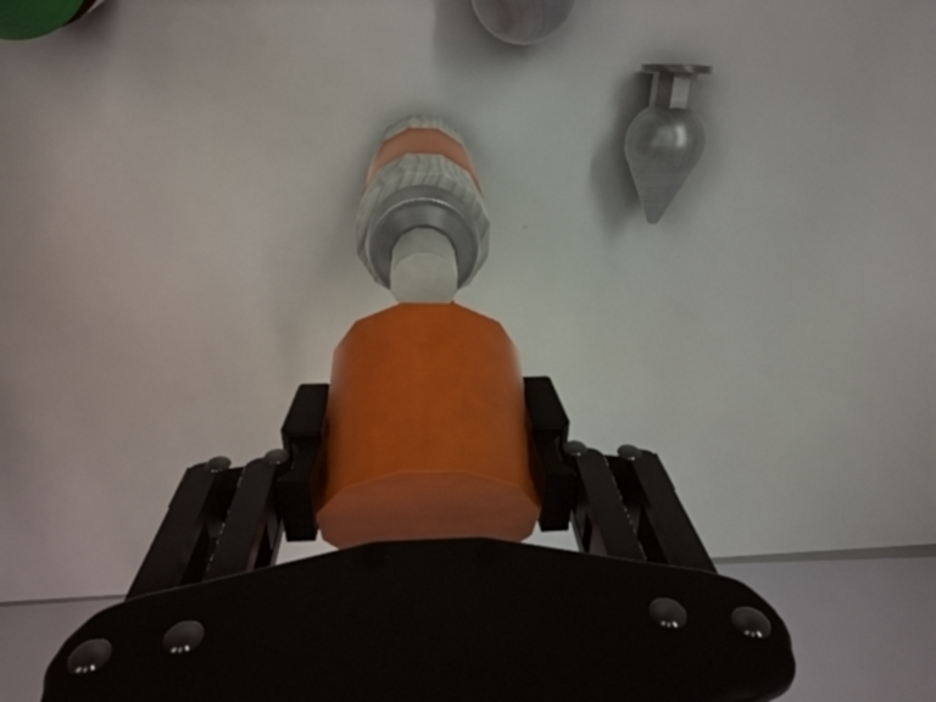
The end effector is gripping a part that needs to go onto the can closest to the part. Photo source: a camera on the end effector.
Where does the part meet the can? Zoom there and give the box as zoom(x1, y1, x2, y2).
zoom(140, 160, 630, 650)
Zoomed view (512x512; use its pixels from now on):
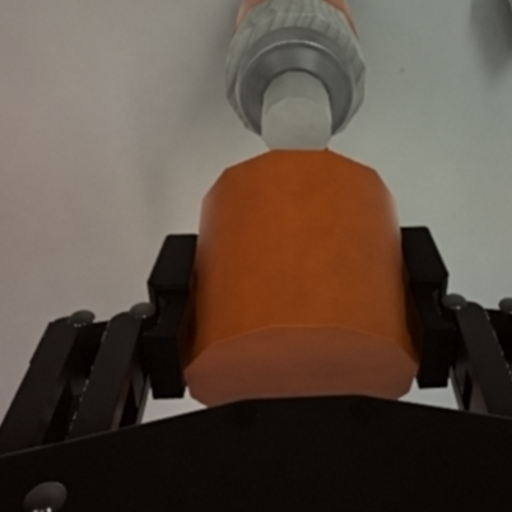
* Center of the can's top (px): [296, 130]
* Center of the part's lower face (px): [299, 214]
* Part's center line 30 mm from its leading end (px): [301, 334]
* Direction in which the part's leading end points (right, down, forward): [-0.05, -0.76, 0.64]
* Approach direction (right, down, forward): [-0.07, -0.51, 0.86]
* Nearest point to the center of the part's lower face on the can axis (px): [297, 188]
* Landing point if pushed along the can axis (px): [298, 154]
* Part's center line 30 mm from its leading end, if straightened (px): [301, 300]

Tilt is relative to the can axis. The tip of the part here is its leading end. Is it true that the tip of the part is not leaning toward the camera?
No

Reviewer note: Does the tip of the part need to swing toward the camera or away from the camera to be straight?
The tip needs to swing 19° away from the camera.

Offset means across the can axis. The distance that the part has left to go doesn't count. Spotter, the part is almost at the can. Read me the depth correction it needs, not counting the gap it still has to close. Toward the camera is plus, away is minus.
+6.7 mm

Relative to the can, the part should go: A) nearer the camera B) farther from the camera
A
